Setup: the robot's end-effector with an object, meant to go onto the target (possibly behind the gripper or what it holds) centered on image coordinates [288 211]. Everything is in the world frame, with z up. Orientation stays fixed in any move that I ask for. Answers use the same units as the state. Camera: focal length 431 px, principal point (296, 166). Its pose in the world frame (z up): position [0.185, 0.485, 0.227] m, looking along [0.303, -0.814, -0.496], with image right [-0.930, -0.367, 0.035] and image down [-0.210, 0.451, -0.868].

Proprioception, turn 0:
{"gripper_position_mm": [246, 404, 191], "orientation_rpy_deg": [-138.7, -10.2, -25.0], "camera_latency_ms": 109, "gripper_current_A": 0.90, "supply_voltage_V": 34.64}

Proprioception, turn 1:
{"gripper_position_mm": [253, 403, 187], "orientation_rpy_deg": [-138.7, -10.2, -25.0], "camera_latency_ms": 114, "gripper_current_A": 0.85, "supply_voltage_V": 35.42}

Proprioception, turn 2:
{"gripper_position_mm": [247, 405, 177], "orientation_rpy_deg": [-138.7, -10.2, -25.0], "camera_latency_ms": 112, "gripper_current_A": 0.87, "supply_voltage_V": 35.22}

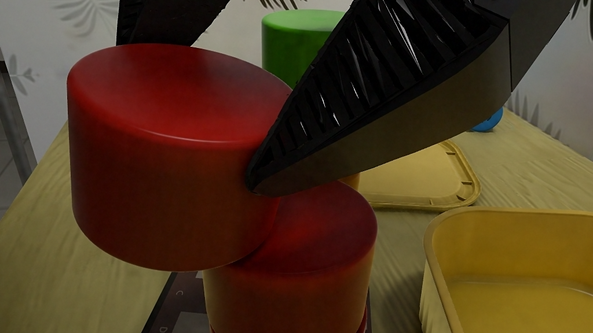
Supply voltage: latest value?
35.22 V
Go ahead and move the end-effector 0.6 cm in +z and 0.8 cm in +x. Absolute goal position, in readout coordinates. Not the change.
[255, 405, 183]
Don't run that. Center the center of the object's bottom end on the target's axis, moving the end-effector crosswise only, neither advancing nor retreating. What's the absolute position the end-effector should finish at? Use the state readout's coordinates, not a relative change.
[221, 388, 177]
